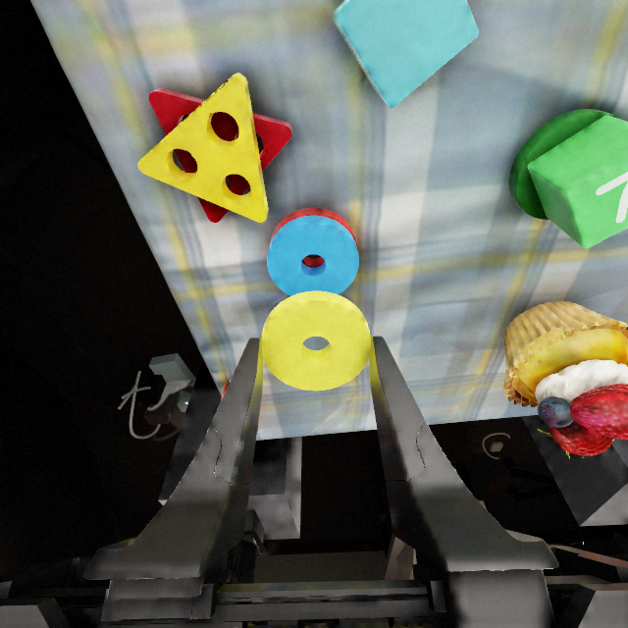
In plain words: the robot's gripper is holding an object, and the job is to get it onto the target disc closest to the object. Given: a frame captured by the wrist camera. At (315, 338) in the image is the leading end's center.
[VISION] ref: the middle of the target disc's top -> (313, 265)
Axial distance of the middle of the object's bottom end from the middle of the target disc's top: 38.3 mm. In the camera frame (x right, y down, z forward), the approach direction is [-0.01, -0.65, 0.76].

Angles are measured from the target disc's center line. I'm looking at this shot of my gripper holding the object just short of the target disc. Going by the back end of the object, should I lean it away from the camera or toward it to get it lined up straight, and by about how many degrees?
Away from the camera, 10.8°

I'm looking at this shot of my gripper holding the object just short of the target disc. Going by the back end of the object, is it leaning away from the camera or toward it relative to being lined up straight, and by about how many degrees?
Toward the camera, 10.8°

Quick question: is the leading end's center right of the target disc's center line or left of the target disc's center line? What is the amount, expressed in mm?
right, 0.6 mm

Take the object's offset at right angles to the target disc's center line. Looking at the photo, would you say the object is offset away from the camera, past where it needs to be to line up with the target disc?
Yes

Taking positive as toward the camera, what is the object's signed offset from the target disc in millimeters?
-10.9 mm
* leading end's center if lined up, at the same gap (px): (314, 318)
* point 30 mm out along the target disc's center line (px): (313, 305)
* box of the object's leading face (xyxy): [262, 290, 368, 379]
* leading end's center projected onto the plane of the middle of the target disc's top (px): (314, 284)
